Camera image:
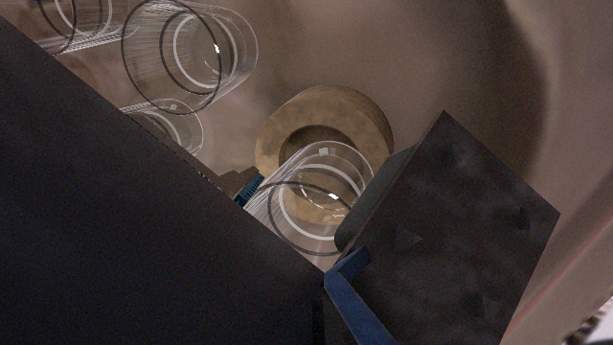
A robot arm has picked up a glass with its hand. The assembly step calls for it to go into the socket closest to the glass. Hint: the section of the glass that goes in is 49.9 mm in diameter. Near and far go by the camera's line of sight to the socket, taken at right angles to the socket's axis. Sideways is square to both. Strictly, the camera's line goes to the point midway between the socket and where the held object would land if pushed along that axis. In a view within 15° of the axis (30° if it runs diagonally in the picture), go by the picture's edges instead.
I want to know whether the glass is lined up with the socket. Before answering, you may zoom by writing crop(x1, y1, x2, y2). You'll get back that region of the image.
crop(220, 80, 430, 290)
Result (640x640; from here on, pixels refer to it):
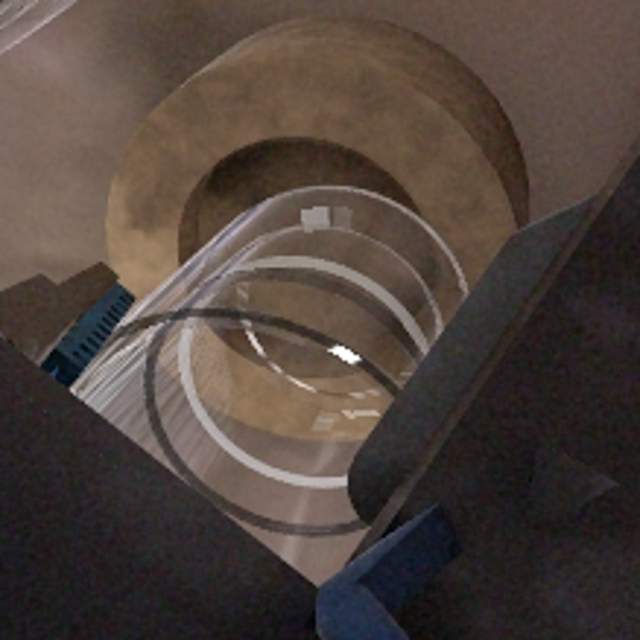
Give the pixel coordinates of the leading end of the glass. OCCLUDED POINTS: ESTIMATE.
x=338, y=305
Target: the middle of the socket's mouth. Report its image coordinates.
x=302, y=263
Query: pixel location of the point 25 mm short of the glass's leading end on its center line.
x=305, y=373
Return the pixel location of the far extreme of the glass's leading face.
x=286, y=400
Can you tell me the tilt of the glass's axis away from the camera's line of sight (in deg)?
28.8
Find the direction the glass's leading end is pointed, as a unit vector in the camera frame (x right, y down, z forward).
[0.27, -0.41, 0.87]
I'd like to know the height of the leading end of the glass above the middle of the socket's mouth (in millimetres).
16
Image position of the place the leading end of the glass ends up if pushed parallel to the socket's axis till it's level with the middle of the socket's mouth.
x=355, y=269
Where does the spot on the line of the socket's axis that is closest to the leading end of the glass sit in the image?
x=281, y=299
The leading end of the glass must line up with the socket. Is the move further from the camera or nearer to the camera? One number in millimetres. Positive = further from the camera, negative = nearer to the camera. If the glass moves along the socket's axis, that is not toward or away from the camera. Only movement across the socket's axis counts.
+4
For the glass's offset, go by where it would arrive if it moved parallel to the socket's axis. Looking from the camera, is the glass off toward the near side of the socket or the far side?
Near side
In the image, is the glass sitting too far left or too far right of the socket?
Right
